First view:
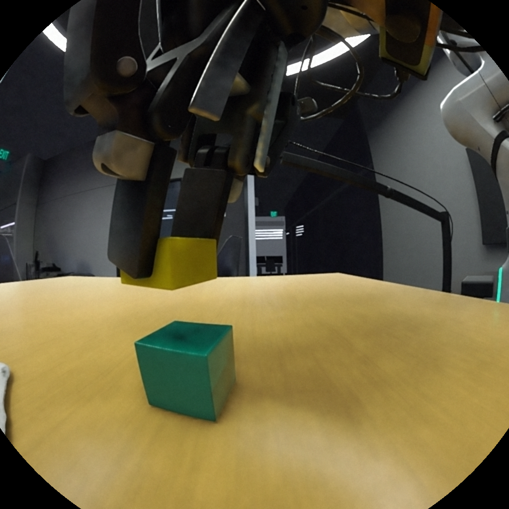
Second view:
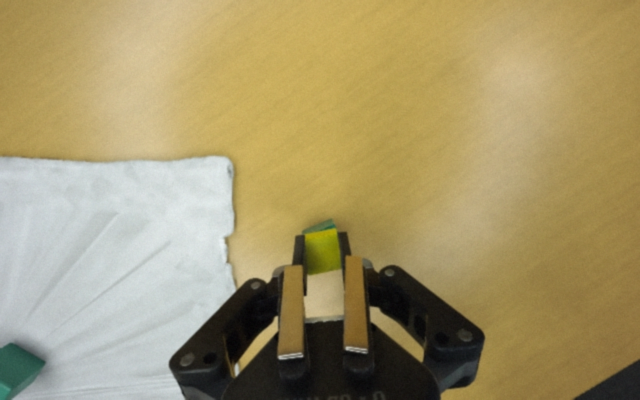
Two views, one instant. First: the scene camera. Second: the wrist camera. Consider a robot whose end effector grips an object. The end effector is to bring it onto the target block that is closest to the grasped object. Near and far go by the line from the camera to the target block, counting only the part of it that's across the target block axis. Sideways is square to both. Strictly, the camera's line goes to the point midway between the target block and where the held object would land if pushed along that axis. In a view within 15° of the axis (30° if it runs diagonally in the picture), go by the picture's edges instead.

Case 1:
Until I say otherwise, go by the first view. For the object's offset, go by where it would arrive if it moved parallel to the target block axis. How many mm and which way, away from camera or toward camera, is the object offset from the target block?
2 mm away from the camera.
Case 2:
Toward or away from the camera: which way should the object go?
Toward the camera
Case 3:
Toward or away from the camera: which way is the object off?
Away from the camera
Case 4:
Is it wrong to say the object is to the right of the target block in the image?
Yes
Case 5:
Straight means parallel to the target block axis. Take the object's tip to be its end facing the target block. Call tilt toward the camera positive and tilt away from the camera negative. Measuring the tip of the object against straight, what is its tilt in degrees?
-2°
